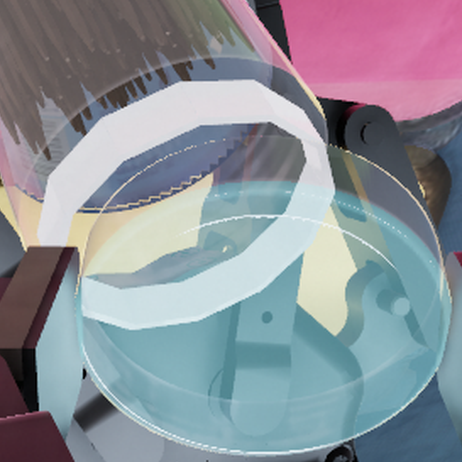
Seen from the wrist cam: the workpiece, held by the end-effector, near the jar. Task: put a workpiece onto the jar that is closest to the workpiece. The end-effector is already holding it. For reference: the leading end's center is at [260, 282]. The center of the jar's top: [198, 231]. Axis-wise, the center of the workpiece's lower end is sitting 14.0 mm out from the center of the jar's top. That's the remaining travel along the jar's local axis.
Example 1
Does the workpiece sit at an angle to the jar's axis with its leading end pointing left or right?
right
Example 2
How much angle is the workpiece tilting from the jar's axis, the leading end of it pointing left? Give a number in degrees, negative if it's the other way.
-18
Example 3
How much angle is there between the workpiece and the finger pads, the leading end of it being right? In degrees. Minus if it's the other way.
0
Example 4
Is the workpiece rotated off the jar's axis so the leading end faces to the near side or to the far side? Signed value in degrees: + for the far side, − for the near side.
17
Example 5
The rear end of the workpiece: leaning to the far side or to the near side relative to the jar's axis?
near side
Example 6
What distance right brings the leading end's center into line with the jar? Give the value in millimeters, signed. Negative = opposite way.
-5
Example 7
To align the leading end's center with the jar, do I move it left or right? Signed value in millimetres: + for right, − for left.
-5
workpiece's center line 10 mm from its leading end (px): [261, 328]
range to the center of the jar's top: 17.0 cm
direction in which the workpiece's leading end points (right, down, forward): [0.01, -0.65, 0.76]
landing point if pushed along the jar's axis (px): [226, 219]
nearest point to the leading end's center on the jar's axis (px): [231, 295]
